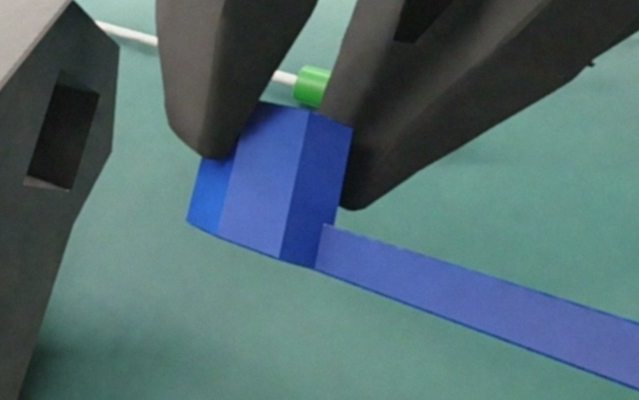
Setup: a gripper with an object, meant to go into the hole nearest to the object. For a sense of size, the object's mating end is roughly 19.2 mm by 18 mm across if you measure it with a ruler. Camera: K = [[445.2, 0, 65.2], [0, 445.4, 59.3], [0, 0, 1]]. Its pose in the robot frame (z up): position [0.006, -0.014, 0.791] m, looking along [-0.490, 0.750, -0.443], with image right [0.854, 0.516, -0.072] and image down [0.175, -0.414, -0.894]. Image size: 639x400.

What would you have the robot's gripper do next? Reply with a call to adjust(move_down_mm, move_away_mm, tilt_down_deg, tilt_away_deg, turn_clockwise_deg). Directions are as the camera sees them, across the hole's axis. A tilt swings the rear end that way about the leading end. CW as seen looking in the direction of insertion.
adjust(2.2, -0.8, 0, 1, 1)

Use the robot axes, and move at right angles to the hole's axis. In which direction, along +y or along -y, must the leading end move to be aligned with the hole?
-y

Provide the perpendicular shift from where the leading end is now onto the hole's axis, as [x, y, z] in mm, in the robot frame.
[0.0, -2.0, -1.2]

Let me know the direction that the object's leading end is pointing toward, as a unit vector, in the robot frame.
[-1.00, 0.01, -0.01]

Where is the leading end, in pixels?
(205, 161)

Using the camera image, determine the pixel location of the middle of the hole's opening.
(66, 134)

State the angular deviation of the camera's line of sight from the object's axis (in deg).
79°

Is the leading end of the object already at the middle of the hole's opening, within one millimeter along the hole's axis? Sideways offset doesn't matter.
No

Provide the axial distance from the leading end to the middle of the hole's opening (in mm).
24 mm

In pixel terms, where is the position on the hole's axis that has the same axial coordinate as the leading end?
(201, 174)

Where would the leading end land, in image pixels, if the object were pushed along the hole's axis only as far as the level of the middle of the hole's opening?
(71, 123)
